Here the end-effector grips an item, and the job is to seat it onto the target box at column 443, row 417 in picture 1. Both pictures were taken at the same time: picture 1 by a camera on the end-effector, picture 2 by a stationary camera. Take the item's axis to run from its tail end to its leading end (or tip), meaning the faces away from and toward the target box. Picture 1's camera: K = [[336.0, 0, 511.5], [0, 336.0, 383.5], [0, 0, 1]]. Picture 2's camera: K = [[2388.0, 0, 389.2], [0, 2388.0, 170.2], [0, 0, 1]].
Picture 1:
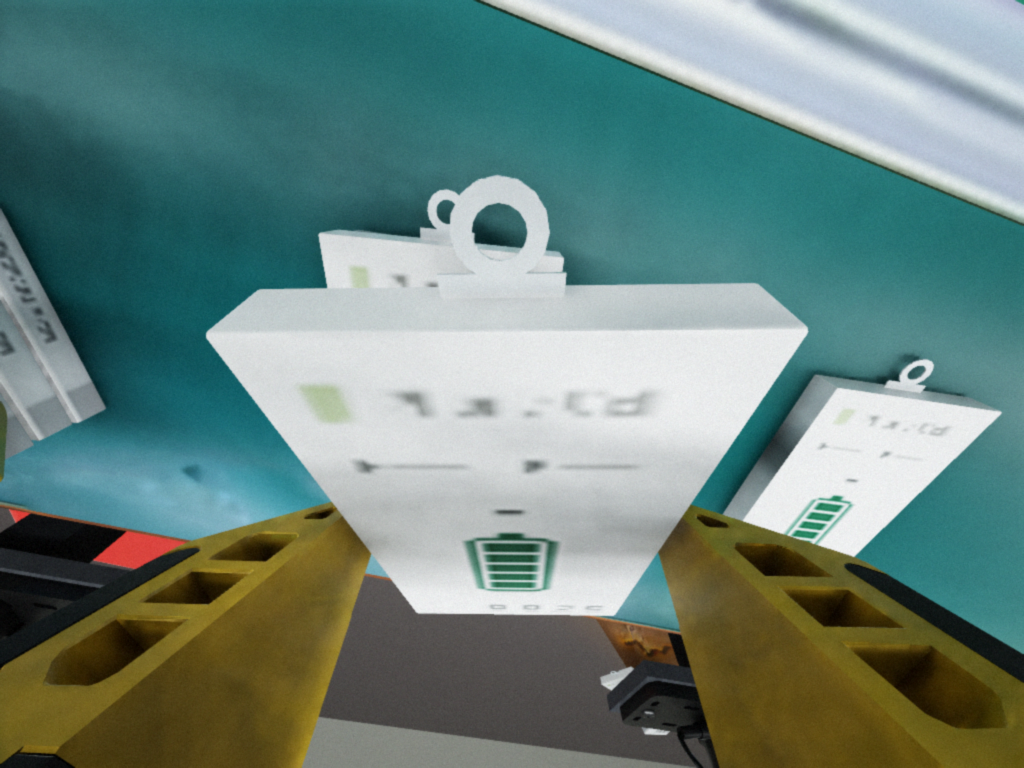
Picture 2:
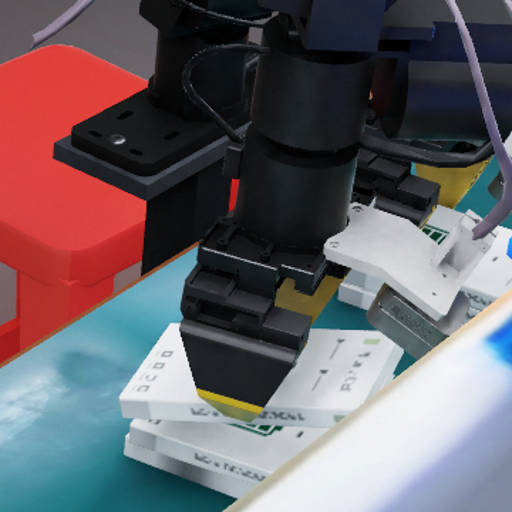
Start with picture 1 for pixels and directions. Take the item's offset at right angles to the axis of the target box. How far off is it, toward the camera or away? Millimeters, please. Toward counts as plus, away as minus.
+8.4 mm
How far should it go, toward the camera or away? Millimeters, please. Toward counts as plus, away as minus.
-8.4 mm
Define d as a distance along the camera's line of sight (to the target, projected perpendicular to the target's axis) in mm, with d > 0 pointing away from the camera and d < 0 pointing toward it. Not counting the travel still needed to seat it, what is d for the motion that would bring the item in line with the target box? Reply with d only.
8.4
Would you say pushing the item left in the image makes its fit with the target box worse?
No
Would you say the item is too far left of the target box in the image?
No
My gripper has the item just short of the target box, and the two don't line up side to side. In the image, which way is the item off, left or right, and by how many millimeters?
Right, 27.8 mm
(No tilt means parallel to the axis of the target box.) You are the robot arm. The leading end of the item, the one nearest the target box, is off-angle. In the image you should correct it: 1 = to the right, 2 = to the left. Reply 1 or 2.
1
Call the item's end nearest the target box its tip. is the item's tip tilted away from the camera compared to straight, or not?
no
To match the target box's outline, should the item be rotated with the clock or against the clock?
with
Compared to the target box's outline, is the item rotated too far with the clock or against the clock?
against
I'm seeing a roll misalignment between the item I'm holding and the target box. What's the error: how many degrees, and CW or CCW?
6° CCW
